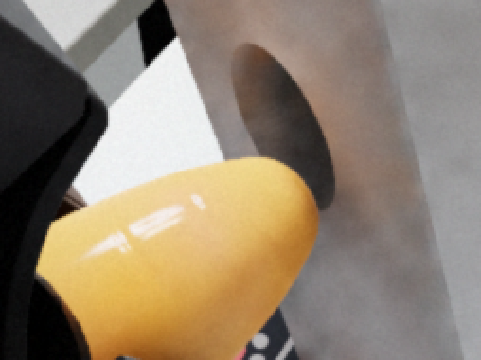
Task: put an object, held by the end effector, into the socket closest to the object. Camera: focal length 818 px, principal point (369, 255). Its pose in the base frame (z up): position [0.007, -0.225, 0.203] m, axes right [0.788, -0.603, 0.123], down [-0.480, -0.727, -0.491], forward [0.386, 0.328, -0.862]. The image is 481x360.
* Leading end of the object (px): (305, 185)
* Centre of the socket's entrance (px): (280, 130)
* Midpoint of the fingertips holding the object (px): (115, 349)
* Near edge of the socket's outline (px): (312, 109)
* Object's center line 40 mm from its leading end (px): (97, 332)
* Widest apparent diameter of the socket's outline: 186 px
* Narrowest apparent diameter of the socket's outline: 67 px
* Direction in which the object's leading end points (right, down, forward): [0.79, -0.58, 0.20]
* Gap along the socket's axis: 3.0 mm
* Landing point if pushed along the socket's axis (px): (320, 177)

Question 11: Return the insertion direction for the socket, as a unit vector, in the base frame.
[1.00, 0.00, 0.00]

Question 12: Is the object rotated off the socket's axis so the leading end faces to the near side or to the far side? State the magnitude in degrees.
Near side, 10.4°

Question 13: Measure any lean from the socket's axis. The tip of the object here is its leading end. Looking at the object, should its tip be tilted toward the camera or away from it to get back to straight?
away

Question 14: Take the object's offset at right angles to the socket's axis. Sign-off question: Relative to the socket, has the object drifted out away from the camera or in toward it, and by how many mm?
In toward the camera, 5.5 mm

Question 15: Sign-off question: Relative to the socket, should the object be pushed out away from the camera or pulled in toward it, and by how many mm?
Out away from the camera, 5.5 mm

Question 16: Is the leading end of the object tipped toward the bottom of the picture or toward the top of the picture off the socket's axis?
Up

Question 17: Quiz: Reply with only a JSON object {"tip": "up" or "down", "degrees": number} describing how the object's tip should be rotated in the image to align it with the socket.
{"tip": "down", "degrees": 6.8}

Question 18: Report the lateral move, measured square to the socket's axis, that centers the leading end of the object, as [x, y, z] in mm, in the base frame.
[0.0, 11.4, 0.3]

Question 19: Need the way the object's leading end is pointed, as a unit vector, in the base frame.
[0.98, 0.01, 0.21]
